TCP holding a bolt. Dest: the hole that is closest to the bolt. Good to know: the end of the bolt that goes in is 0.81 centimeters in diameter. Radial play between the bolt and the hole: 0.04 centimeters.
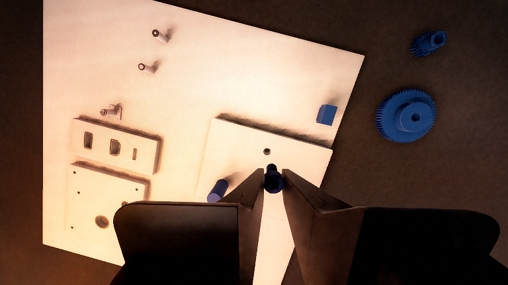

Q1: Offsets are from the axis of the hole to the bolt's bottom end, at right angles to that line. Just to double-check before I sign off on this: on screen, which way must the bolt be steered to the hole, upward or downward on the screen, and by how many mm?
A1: Downward, 5.2 mm
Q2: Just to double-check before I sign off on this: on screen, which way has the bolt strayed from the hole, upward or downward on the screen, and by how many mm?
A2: Upward, 5.2 mm
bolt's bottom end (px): (271, 168)
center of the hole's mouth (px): (267, 151)
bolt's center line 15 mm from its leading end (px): (272, 175)
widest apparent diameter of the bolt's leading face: 11 px
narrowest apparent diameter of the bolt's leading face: 10 px
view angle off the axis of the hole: 14°
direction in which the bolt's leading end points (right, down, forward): [0.06, -0.19, 0.98]
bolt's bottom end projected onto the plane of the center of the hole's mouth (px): (269, 147)
